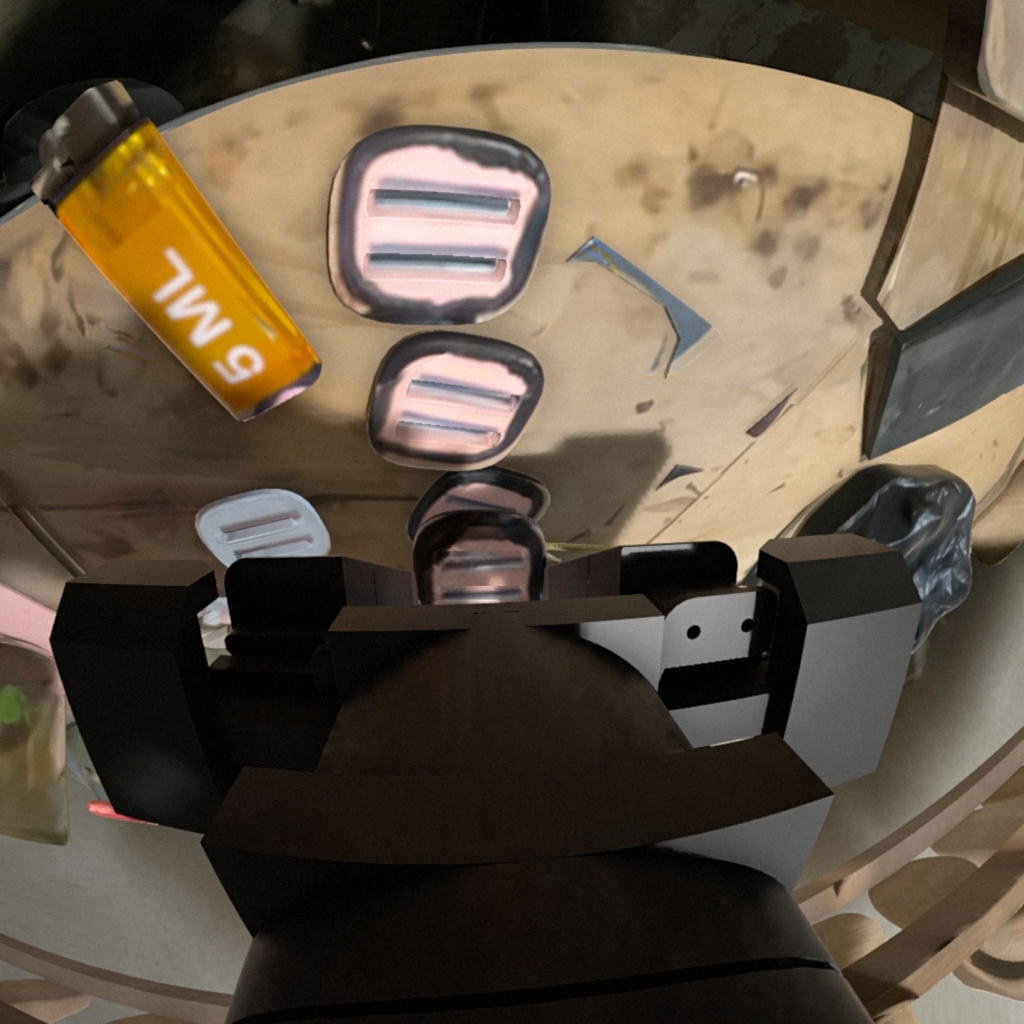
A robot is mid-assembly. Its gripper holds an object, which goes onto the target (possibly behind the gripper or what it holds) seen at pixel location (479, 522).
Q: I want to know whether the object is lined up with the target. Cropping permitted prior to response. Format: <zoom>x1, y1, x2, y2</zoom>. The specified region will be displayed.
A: <zoom>360, 420, 600, 660</zoom>
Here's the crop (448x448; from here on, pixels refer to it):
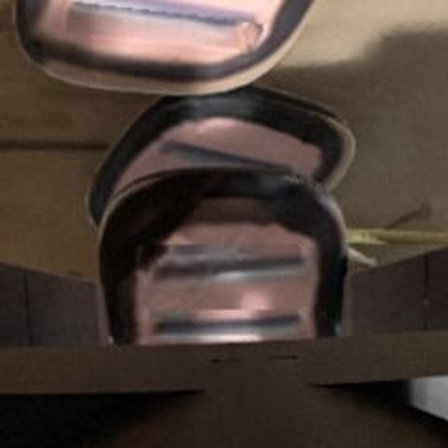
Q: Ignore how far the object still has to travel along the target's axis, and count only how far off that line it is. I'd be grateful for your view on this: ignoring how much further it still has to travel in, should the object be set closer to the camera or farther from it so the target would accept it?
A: closer
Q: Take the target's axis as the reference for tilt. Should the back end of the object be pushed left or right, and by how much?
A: Right, 7°
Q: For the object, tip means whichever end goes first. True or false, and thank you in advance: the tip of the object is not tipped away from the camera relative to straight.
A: False
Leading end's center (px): (223, 270)
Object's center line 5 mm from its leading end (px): (223, 285)
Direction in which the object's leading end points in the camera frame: [-0.06, -0.47, 0.88]
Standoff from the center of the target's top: 11.4 mm
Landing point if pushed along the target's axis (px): (212, 219)
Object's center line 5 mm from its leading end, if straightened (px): (228, 293)
